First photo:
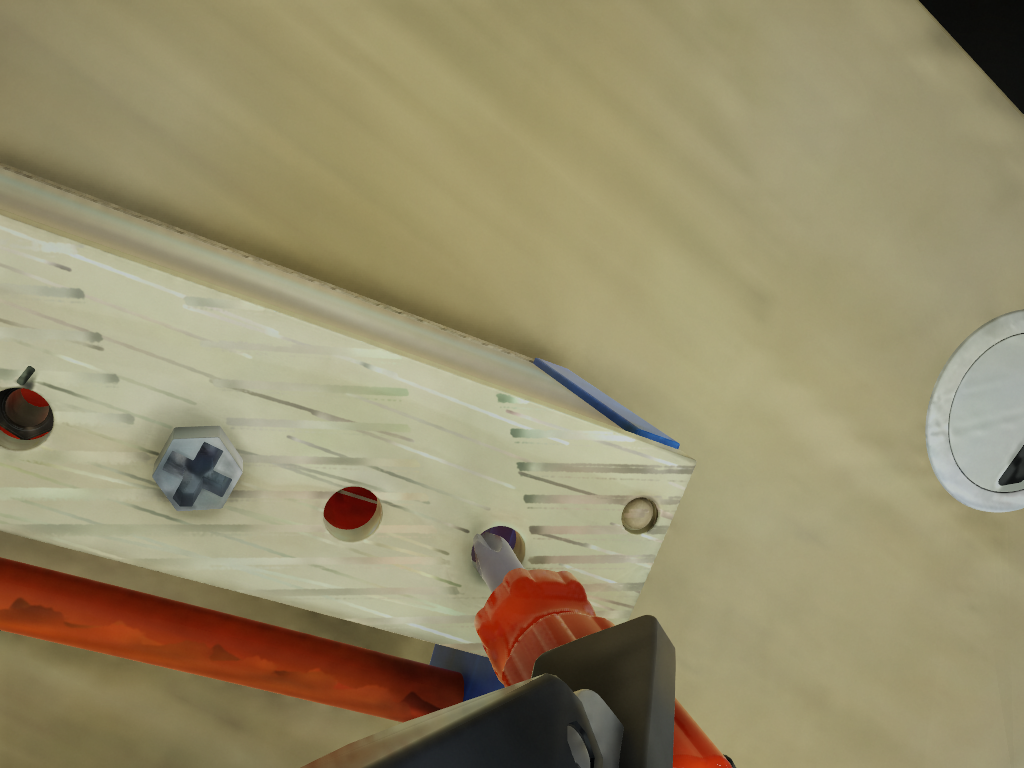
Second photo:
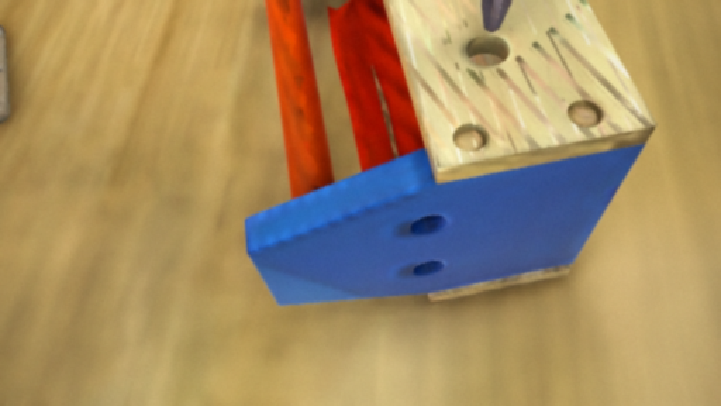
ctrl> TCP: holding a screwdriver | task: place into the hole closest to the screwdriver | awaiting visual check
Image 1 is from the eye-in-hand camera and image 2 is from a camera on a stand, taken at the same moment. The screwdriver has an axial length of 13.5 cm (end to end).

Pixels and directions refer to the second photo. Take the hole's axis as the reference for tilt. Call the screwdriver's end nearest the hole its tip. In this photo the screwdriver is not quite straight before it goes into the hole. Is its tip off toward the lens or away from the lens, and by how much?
Toward the lens, 4°
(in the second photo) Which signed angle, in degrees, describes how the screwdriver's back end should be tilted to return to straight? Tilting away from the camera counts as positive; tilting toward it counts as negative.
-4°
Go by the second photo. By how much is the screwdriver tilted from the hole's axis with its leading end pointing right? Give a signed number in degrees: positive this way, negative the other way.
-1
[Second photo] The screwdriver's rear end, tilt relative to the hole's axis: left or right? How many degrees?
1 degree right
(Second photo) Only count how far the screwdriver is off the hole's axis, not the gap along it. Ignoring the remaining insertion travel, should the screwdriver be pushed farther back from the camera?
No.
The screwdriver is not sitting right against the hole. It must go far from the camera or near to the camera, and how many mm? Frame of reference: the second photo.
Near to the camera, by 7.2 mm.
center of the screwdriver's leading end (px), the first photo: (482, 540)
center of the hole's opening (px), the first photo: (498, 552)
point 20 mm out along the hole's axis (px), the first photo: (518, 583)
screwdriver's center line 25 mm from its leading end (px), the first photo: (502, 572)
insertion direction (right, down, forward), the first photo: [-0.26, -0.23, 0.94]
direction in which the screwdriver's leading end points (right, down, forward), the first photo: [-0.22, -0.16, 0.96]
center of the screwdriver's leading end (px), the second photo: (491, 29)
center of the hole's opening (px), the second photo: (488, 49)
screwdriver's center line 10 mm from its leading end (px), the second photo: (495, 4)
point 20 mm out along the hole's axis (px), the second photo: (495, 3)
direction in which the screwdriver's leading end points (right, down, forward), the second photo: [0.05, 0.56, 0.83]
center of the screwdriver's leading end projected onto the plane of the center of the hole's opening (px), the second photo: (490, 35)
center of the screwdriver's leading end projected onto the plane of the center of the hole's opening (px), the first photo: (479, 536)
